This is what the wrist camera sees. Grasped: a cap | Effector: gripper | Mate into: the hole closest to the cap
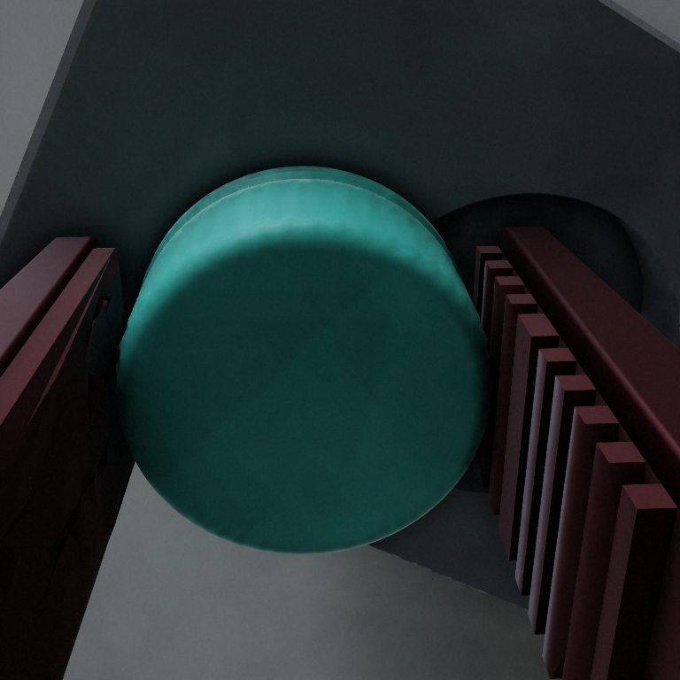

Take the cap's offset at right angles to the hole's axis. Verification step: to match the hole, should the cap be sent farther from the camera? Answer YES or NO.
YES

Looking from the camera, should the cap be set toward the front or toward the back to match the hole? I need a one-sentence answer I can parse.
It should be set toward the back.

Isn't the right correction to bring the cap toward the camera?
No

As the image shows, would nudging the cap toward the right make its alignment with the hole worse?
No
